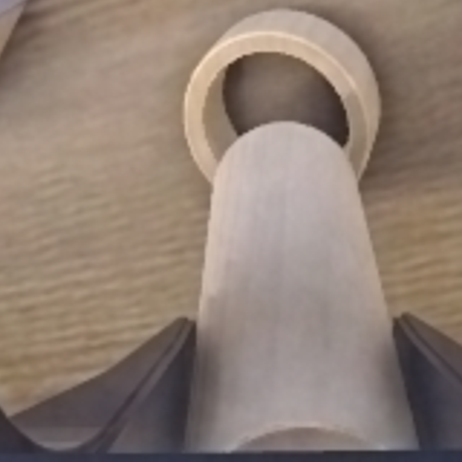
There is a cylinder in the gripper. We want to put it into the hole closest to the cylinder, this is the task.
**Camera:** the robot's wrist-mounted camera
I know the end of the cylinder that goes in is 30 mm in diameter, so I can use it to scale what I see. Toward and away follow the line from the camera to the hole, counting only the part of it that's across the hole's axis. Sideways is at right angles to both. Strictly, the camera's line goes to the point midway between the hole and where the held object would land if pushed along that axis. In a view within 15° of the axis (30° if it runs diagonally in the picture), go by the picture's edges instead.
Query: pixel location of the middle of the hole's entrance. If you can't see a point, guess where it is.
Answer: (273, 126)
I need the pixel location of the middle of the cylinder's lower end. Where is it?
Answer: (285, 194)
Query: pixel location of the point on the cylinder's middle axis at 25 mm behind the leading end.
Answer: (288, 255)
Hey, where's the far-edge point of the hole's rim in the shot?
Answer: (241, 189)
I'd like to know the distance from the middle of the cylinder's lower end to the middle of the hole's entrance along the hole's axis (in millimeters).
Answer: 9.4
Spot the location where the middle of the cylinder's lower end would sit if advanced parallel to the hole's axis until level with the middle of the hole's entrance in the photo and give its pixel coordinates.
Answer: (295, 172)
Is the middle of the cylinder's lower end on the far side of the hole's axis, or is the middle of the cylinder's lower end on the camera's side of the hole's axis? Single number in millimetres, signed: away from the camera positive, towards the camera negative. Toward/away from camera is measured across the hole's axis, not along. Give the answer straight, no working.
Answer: 6.7
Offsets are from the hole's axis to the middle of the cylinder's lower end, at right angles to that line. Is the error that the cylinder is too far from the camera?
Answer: Yes
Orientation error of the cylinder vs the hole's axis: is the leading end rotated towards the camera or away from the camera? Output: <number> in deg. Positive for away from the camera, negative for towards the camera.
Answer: 10.9
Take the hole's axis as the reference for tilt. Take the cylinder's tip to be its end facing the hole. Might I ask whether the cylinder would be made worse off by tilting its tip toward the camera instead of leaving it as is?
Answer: No
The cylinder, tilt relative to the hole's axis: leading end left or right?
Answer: Left
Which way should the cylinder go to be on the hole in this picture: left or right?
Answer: left
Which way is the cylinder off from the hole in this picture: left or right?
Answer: right
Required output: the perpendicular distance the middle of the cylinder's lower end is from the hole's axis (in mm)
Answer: 10.8
